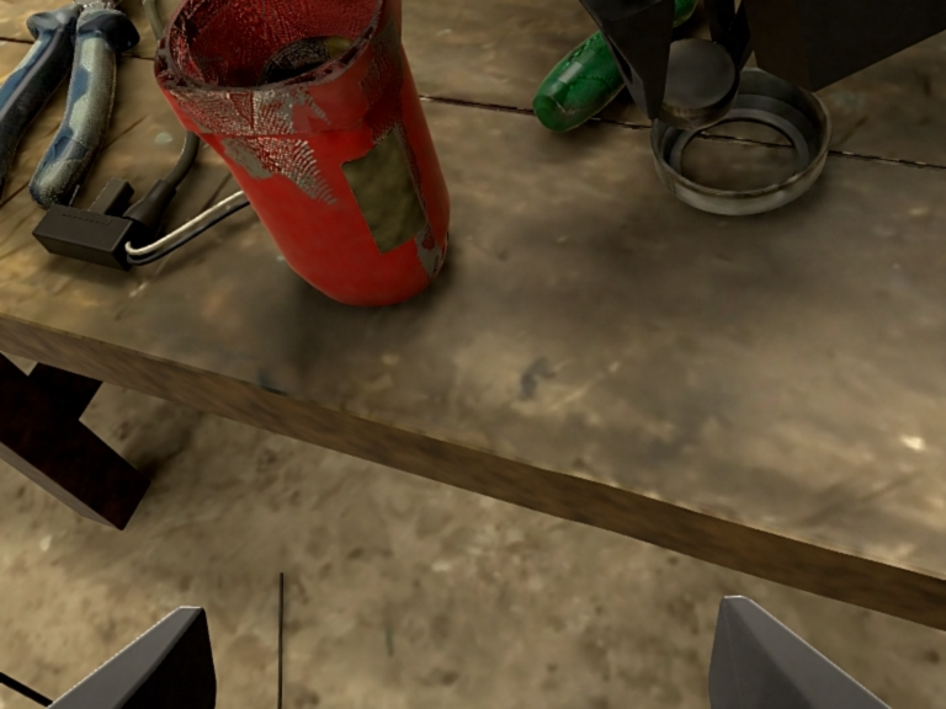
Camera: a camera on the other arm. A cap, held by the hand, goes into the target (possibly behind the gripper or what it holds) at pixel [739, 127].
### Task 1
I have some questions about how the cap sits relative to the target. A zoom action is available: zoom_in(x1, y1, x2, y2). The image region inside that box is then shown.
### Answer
zoom_in(446, 0, 946, 500)
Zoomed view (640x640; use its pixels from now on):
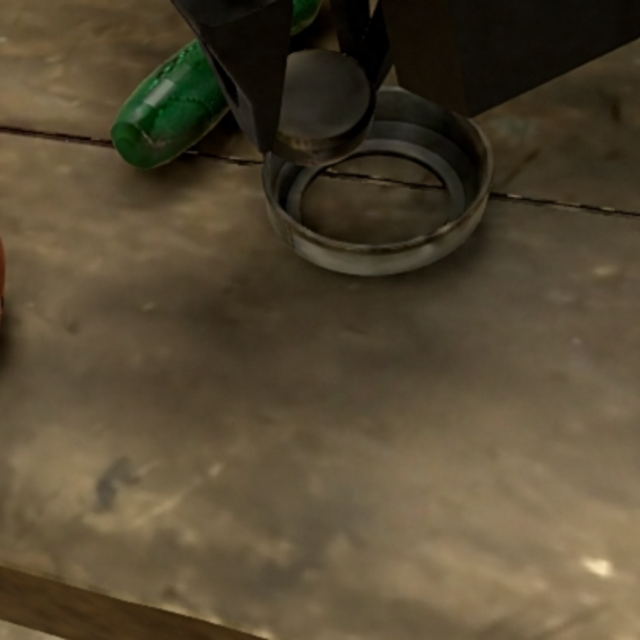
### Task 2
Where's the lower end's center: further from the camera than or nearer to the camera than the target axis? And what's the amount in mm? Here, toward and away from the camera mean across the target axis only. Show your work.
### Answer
Lower end at (313, 118), target at (375, 163)
Gap along the axis ≈ 12.8 mm
Pushed straight in, it lands at (313, 152)
Its miss has a component of 13.8 px further from the camera
Scale that way ≈ 2.57 px/mm
Offset = 13.8 / 2.57 = 5.4 mm
Answer: further, 5.4 mm
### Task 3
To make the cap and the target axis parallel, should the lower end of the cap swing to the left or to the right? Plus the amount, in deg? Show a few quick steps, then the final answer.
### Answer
Lower end at (313, 118)
10 mm back along its center line: (315, 96)
If it were straight, that would be at (312, 90)
The difference has a component of 2.8 px to the right
At about 3.81 px/mm, that's 2.8 / 3.81 = 0.7 mm
Its upper end leans asin(0.7 / 10) = 4° that way, so its lower end points to the left
Answer: right, 4°
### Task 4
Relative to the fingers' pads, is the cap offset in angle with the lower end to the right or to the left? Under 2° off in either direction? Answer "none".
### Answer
none
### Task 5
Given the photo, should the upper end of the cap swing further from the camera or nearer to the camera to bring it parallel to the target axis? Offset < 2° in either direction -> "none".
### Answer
further
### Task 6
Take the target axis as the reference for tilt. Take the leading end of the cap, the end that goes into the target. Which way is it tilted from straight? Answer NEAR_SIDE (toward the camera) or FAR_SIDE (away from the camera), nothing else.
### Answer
FAR_SIDE
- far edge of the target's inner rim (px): (375, 89)
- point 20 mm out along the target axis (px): (378, 108)
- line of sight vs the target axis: 45°
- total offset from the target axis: 17.8 mm
